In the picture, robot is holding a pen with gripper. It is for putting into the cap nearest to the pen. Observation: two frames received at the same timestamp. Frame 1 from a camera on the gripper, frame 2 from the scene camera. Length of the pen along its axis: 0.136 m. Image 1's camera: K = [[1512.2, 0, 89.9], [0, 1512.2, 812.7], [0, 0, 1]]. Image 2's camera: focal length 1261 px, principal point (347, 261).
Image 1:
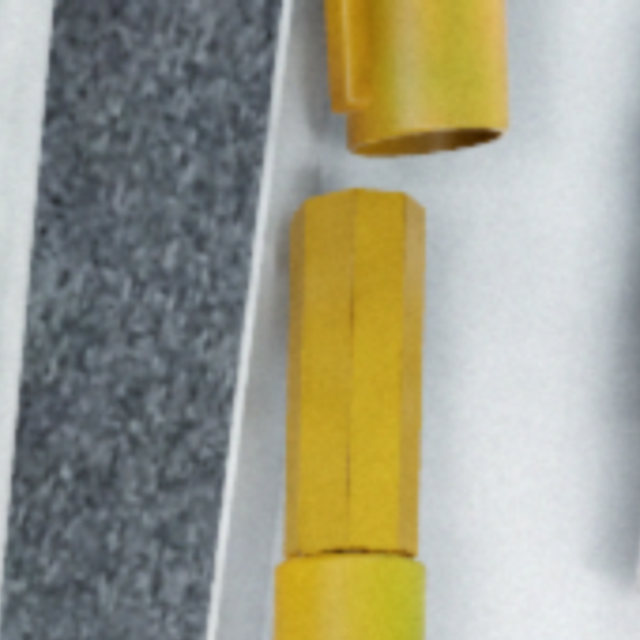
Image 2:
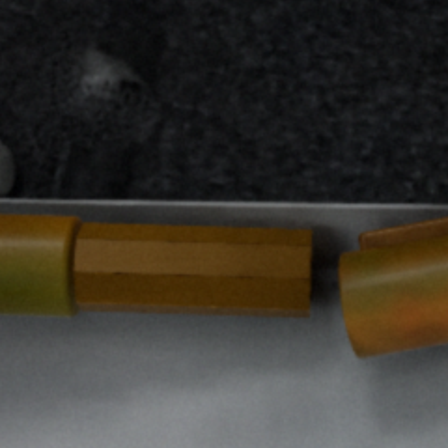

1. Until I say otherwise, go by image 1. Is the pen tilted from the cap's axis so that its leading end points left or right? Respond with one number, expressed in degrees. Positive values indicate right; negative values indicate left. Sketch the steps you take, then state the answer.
Leading end at (358, 213)
30 mm back along its center line: (351, 504)
If it were straight, that would be at (368, 507)
The difference has a component of 14.8 px left
At about 9.56 px/mm, that's 14.8 / 9.56 = 1.5 mm
Its tail end leans asin(1.5 / 30) = 3° that way, so its leading end points right
Answer: 3
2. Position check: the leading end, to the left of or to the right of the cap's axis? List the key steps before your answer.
Leading end at (358, 213), cap at (427, 143)
Gap along the axis ≈ 6.0 mm
Pushed straight in, it lands at (355, 151)
Its miss has a component of 72.2 px left
Scale that way ≈ 10.04 px/mm
Offset = 72.2 / 10.04 = 7.2 mm
Answer: Left
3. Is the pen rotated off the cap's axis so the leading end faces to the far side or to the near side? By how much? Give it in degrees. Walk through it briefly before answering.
If it were straight, the pen would be seen about 84° from end-on
It's seen about 70° from end-on
Its tail end leans 84 - 70 = 14° to the near side, so its leading end points to the far side
Answer: Far side, 14°
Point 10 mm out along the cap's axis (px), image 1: (429, 247)
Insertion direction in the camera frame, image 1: [-0.08, -0.96, -0.26]
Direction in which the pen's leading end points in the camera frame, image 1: [0.02, -1.00, -0.02]
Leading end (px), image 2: (311, 273)
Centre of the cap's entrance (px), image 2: (350, 306)
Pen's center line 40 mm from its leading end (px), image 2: (53, 266)
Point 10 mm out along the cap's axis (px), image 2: (286, 316)
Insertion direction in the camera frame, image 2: [0.97, -0.17, -0.16]
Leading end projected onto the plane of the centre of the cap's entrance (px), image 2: (348, 267)
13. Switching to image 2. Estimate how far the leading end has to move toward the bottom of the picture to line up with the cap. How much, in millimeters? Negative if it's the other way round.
5.9
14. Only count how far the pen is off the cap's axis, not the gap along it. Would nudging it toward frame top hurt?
Yes
